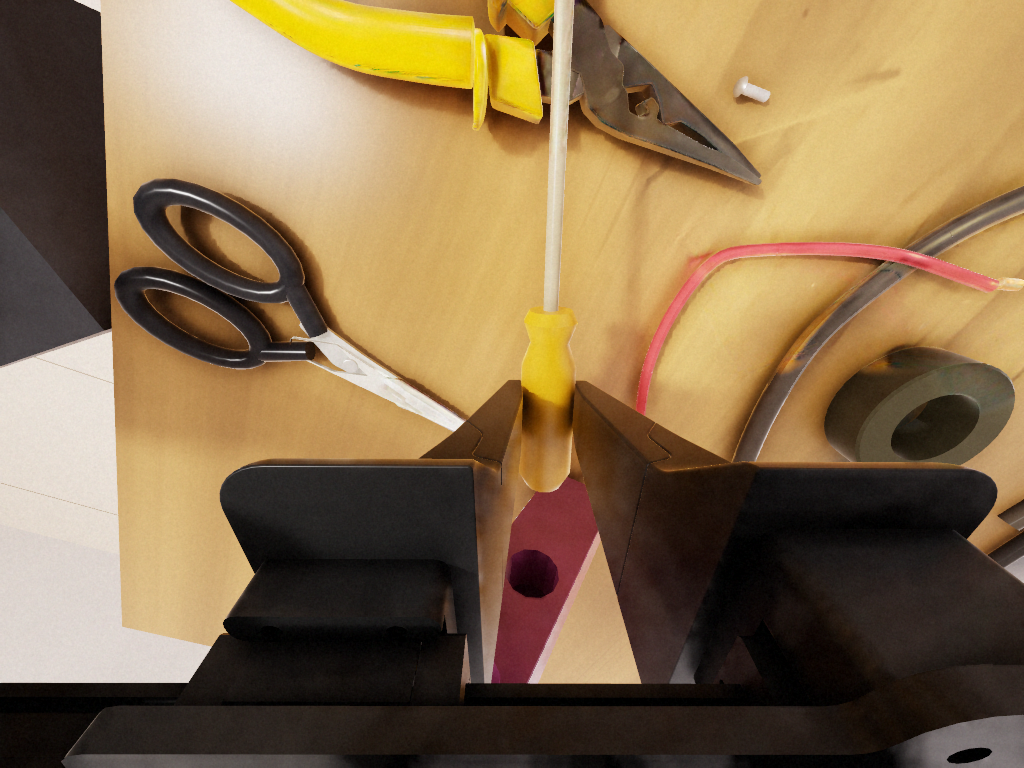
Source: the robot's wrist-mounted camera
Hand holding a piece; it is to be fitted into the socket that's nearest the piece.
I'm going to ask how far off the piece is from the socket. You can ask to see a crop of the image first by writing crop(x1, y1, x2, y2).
crop(360, 250, 730, 620)
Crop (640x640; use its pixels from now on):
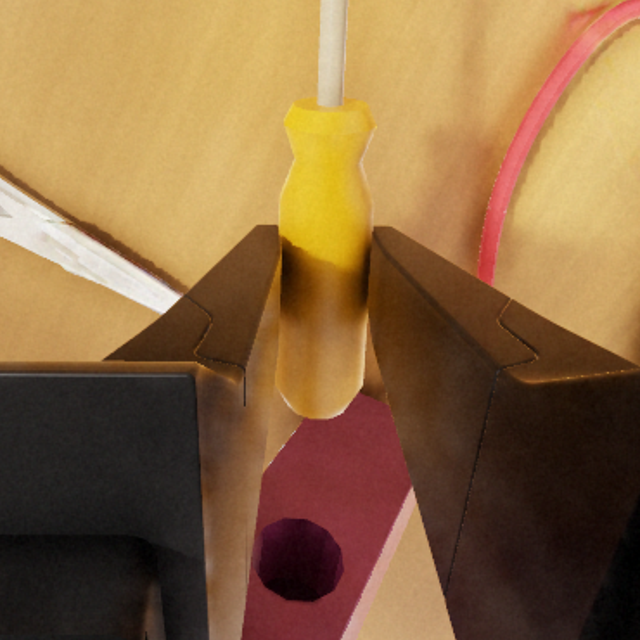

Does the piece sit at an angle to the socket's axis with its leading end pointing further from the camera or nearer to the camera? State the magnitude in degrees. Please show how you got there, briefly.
Leading end at [316, 403]
50 mm back along its center line: [328, 153]
If it were straight, that would be at [356, 160]
The difference has a component of 4.4 px further from the camera
At about 2.07 px/mm, that's 4.4 / 2.07 = 2.1 mm
Its rear end leans asin(2.1 / 50) = 2° that way, so its leading end points nearer to the camera
So: Nearer, 2°

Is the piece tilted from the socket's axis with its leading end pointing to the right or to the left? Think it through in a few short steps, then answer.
Leading end at [316, 403]
50 mm back along its center line: [328, 153]
If it were straight, that would be at [356, 160]
The difference has a component of 29.4 px to the left
At about 6.28 px/mm, that's 29.4 / 6.28 = 4.7 mm
Its rear end leans asin(4.7 / 50) = 5° that way, so its leading end points to the right
So: Right

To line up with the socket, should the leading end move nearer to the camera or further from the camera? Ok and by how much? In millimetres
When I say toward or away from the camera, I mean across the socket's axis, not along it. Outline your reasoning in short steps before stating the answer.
Leading end at [316, 403], socket at [297, 557]
Gap along the axis ≈ 34.3 mm
Pushed straight in, it lands at [297, 524]
Its miss has a component of 31.7 px further from the camera
Scale that way ≈ 4.1 px/mm
Offset = 31.7 / 4.1 = 7.7 mm
So: Nearer, 7.7 mm

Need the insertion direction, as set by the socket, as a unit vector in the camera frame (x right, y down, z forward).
[-0.09, 0.89, 0.45]
